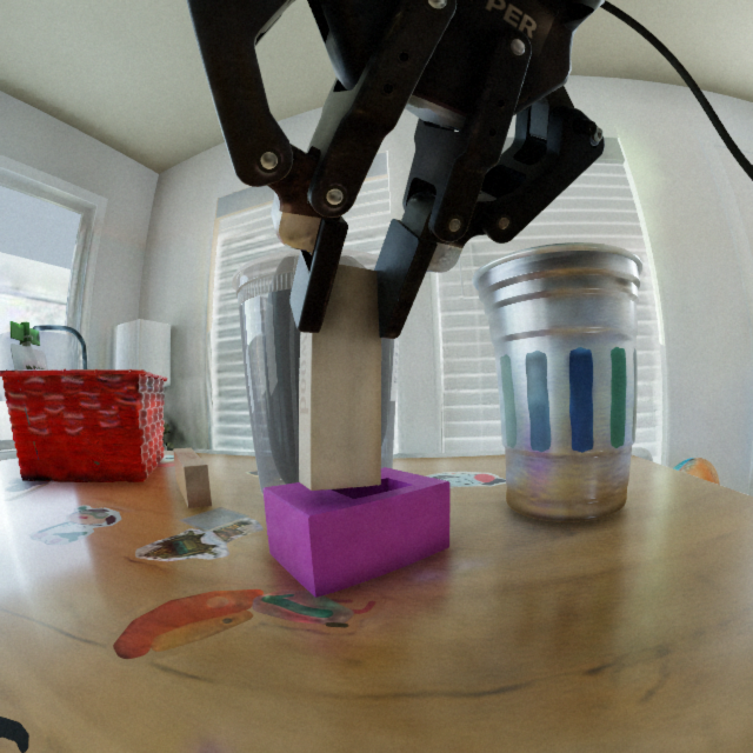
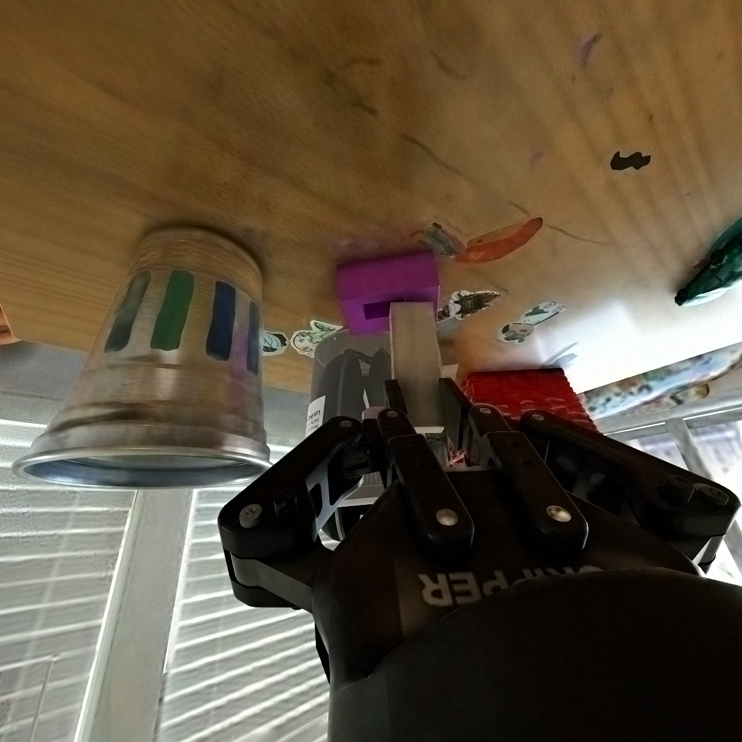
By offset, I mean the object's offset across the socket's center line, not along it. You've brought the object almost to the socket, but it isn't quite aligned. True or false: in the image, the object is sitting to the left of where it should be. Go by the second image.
False
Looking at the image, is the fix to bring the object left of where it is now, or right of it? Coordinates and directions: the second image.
The fix is to bring it left.
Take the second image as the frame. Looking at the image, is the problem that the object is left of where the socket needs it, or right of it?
It's right of it.
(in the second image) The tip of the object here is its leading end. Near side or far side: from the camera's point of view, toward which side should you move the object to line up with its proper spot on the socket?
Far side
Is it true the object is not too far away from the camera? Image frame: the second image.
Yes
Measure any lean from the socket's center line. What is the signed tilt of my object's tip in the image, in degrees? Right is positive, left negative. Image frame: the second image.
3.6°
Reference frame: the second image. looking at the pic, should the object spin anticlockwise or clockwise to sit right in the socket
anticlockwise
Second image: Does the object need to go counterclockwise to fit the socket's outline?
Yes
